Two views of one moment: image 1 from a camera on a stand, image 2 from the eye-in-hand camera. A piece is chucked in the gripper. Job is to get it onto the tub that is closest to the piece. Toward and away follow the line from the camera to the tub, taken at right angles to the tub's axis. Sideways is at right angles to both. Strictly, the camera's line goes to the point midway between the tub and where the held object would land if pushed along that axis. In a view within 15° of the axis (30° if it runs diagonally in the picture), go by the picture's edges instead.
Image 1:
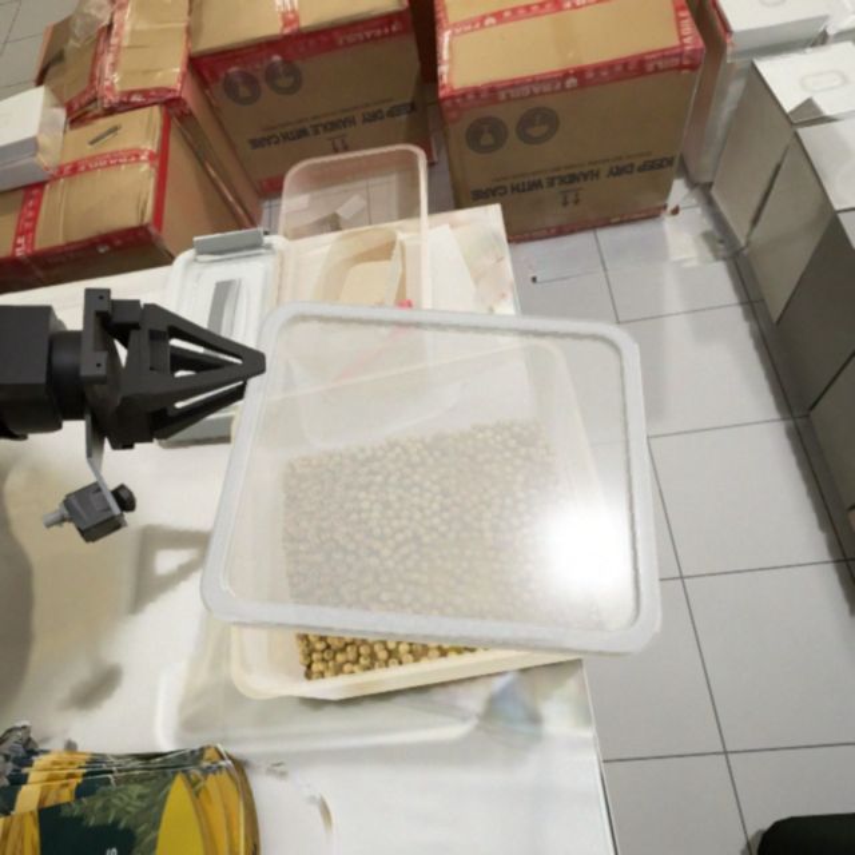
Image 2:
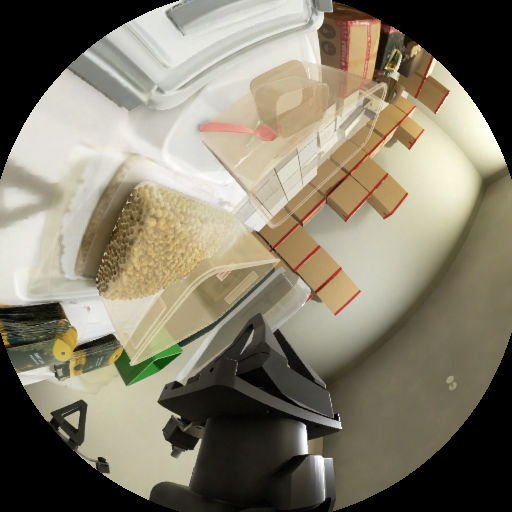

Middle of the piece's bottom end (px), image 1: (439, 464)
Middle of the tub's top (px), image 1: (408, 501)
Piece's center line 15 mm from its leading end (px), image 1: (439, 455)
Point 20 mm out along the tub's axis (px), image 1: (401, 491)
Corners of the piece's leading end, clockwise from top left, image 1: (272, 312), (629, 337), (655, 662), (199, 625)
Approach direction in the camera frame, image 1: [0.18, 0.44, 0.88]
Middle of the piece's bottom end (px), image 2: (237, 315)
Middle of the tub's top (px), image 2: (214, 309)
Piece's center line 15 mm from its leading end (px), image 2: (244, 321)
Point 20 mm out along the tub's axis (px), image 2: (222, 319)
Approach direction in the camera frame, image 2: [-0.65, -0.73, 0.23]
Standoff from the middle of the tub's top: 28.7 mm
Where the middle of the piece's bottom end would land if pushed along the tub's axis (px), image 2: (226, 301)
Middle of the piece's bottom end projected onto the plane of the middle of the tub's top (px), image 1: (445, 480)
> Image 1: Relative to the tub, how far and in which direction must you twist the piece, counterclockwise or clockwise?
Twist it 12.5° counterclockwise.
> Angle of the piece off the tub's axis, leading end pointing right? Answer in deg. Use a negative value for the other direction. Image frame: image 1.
-9.9
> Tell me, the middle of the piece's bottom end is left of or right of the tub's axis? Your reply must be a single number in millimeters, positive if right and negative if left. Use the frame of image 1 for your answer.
29.5
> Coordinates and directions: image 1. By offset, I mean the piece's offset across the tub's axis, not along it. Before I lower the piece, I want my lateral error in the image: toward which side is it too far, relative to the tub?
The right.
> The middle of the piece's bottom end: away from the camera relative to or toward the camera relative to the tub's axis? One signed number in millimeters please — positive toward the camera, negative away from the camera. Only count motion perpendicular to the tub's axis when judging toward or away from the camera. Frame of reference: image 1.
-0.9
